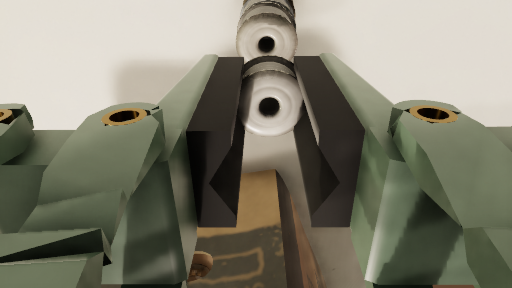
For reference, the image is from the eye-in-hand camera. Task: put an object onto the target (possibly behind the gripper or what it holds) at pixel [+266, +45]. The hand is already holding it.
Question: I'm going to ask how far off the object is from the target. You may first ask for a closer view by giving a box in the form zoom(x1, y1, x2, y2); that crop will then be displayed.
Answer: zoom(190, 0, 360, 170)
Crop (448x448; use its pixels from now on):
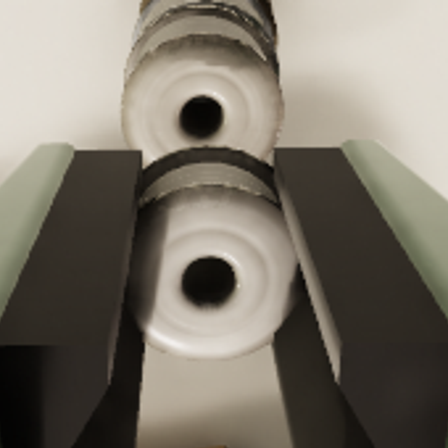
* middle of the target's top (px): (202, 118)
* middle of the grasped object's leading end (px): (207, 231)
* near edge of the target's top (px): (198, 34)
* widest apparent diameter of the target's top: 164 px
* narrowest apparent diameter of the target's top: 156 px
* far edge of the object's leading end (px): (210, 309)
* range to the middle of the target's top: 12.1 cm
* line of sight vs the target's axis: 25°
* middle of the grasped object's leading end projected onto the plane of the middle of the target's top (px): (203, 147)
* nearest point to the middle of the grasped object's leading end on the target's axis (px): (205, 199)
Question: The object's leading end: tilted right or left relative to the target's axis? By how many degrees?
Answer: 0°
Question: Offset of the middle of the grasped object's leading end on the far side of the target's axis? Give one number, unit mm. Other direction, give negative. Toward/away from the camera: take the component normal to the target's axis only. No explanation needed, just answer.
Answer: 4.2
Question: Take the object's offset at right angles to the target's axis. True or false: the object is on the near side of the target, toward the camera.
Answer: False
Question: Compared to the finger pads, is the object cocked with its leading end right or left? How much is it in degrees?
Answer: 0°
